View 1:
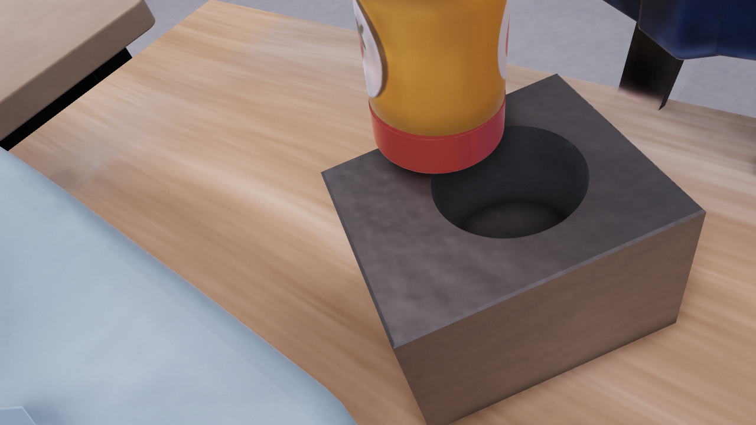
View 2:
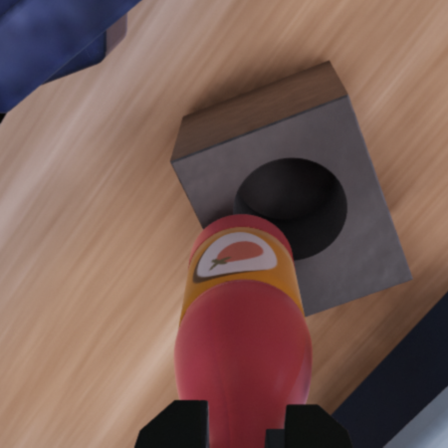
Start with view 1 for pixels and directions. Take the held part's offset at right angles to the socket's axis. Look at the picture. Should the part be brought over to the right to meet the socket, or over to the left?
right
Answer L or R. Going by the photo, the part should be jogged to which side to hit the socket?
R
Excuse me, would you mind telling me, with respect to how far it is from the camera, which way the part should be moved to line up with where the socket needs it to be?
Nearer the camera
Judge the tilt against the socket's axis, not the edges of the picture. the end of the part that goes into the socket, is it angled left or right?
left
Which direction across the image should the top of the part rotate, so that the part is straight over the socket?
Left
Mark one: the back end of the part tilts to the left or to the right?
right
